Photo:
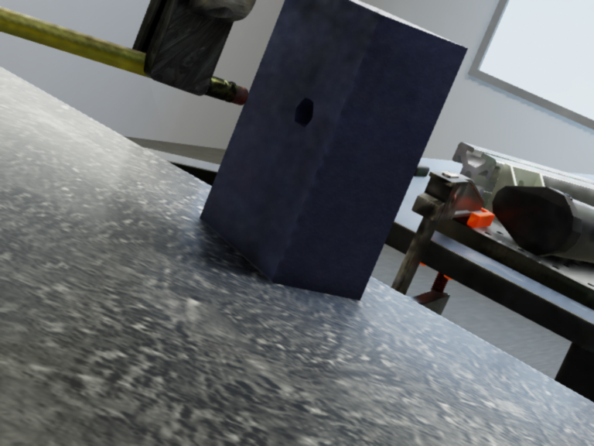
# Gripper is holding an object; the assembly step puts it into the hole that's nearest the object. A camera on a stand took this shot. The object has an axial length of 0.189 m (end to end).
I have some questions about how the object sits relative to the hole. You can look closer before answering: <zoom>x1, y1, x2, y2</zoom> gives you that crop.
<zoom>210, 50, 340, 180</zoom>
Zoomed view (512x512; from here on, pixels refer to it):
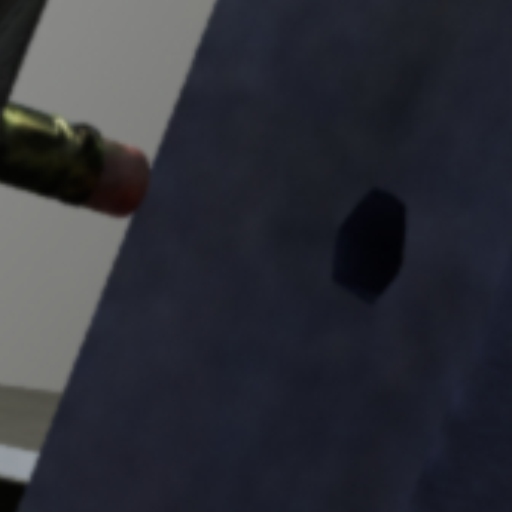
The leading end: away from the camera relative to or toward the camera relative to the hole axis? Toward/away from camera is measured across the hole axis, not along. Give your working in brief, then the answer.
Leading end at (132,185), hole at (368,250)
Gap along the axis ≈ 17.2 mm
Pushed straight in, it lands at (294,235)
Its miss has a component of 75.5 px away from the camera
Scale that way ≈ 6.61 px/mm
Offset = 75.5 / 6.61 = 11.4 mm
Final answer: away
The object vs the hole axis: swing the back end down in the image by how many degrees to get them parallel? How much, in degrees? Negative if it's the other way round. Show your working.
Leading end at (132,185)
10 mm back along its center line: (35,154)
If it were straight, that would be at (35,155)
The difference has a component of 0.8 px up in the image
At about 12.1 px/mm, that's 0.8 / 12.1 = 0.1 mm
Its back end leans asin(0.1 / 10) = 1° that way, so its leading end points down in the image
Final answer: 1
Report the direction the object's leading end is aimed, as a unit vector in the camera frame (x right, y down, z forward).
[0.79, 0.20, 0.58]
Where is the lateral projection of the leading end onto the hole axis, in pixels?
(205,199)
